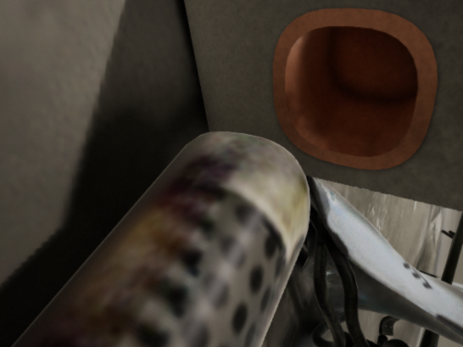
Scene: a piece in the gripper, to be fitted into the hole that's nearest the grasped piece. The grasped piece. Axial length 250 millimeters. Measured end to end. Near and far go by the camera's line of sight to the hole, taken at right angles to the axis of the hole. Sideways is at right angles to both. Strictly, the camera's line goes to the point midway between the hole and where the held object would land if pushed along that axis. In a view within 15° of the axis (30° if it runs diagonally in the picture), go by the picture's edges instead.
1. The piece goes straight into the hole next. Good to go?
No. Swing the piece's rear end 6 degrees left, pivoting on its leading end. Shift the piece 0.0043 m right and 0.0114 m closer to the camera. Then slide it straight in.
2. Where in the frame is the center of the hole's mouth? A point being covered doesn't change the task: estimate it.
(344, 96)
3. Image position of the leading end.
(252, 181)
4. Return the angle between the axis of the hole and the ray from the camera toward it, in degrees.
31 degrees
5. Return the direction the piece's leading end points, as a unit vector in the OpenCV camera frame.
[0.47, -0.60, 0.65]
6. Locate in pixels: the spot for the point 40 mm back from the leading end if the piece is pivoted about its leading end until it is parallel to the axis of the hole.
(140, 312)
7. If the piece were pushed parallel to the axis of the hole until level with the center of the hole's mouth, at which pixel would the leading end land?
(310, 114)
